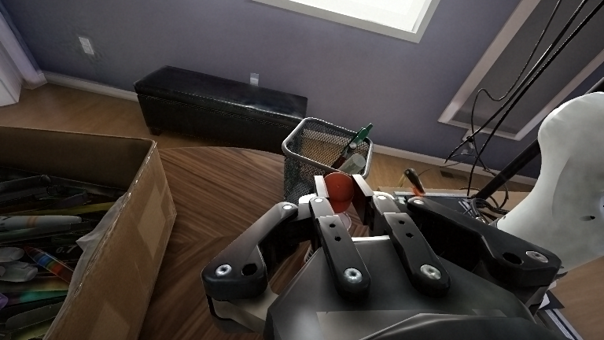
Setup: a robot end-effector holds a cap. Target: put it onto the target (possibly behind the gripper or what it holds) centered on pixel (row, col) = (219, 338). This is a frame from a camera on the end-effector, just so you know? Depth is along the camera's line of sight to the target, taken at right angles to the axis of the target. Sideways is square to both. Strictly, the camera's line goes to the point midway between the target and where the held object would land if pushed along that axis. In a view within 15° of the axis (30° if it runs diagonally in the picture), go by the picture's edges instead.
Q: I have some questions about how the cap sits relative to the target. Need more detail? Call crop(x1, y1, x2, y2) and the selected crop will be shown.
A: crop(280, 150, 380, 250)
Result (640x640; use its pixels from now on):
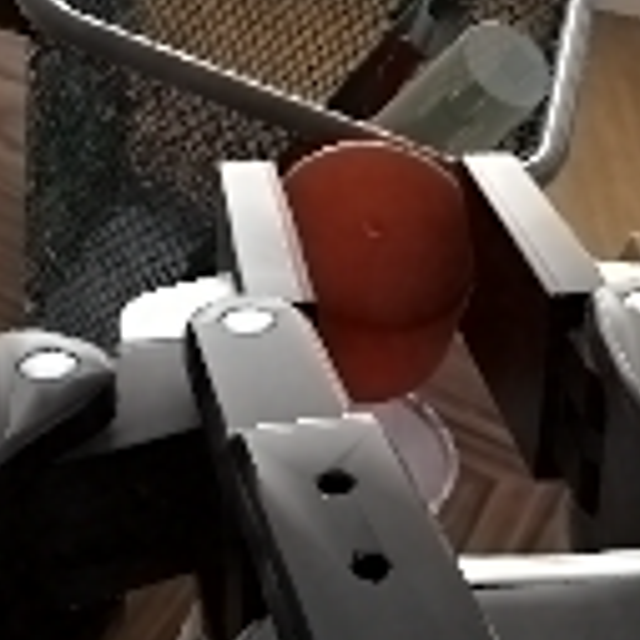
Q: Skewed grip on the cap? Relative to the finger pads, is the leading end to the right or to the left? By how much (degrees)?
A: 1° left
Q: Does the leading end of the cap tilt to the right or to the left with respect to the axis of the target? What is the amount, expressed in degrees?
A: 4° right
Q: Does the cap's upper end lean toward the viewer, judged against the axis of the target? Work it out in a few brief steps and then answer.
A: If it were straight, the cap would be seen about 46° from end-on
It's seen about 29° from end-on
Its upper end leans 46 - 29 = 17° toward the viewer, so its leading end points away from the viewer
=> yes
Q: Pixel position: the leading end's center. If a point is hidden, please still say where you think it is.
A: x=351, y=312
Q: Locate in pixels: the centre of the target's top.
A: x=375, y=442
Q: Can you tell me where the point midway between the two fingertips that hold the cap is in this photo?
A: x=362, y=232
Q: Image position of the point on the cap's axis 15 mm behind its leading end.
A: x=367, y=254
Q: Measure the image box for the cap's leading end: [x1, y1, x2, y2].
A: [251, 225, 452, 406]
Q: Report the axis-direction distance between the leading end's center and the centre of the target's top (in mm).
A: 18.7
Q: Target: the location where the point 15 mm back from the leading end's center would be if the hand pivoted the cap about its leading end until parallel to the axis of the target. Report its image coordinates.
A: x=389, y=232
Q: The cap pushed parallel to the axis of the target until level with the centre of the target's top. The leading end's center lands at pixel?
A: x=309, y=400
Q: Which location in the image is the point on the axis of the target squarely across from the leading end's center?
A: x=422, y=355
